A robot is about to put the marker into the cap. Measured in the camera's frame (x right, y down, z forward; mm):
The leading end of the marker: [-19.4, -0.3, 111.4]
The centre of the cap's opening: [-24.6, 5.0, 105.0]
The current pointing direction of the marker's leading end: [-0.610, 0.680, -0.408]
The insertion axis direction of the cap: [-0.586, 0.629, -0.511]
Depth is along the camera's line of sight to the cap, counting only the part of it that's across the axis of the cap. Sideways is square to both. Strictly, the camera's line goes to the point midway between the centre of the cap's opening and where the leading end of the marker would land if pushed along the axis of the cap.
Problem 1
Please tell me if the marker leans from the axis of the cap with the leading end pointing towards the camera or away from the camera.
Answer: away

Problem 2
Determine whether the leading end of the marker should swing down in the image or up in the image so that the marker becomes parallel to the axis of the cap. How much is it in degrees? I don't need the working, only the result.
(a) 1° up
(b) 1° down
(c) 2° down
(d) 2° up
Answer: d

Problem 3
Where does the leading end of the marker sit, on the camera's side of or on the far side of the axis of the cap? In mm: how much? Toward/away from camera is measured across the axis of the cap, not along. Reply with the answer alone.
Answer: far side, 1.7 mm

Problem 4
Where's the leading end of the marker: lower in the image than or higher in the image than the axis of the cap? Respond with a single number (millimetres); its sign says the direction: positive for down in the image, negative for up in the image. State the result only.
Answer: +0.5
